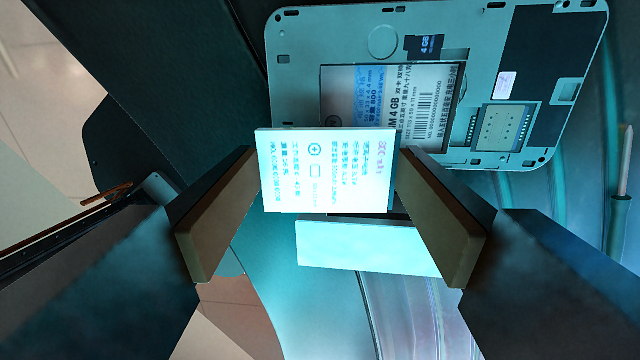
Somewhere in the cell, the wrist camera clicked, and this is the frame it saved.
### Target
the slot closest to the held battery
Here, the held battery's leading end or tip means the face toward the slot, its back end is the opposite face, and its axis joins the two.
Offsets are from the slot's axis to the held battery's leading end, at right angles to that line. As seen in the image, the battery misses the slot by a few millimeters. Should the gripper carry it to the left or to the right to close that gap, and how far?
To the right, 25 mm
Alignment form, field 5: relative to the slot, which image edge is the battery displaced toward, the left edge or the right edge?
Left edge
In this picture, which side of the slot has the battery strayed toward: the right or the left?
It has strayed toward the left.
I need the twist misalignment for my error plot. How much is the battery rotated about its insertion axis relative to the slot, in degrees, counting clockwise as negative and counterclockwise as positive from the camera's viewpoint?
5.1°
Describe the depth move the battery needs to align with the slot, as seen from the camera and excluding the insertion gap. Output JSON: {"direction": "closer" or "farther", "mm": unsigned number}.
{"direction": "farther", "mm": 6}
